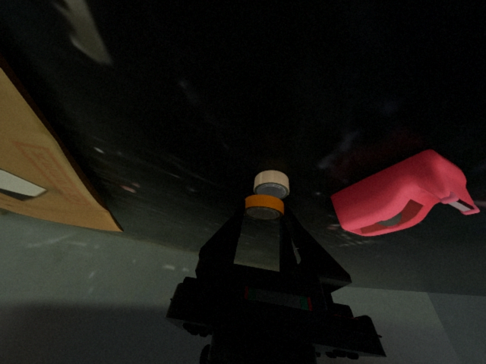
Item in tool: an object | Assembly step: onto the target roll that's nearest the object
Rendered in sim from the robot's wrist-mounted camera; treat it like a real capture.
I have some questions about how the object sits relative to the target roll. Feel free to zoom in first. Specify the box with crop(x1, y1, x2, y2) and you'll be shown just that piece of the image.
crop(210, 140, 310, 240)
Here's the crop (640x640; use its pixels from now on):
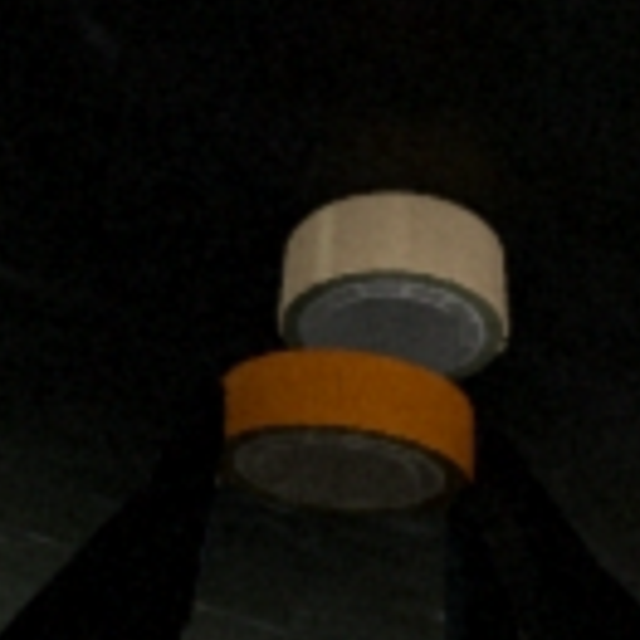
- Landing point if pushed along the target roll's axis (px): (348, 310)
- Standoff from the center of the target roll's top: 19.6 mm
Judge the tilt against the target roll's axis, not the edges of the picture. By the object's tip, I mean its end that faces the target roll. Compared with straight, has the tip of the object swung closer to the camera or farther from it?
closer
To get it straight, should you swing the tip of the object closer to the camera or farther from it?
farther
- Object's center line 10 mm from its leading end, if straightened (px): (339, 459)
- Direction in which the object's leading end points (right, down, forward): [0.14, -0.85, 0.51]
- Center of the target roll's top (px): (390, 334)
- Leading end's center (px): (342, 405)
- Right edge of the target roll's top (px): (507, 340)
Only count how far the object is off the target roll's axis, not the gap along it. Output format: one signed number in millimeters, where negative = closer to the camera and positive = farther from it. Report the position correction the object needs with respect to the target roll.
7.4
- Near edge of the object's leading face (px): (341, 348)
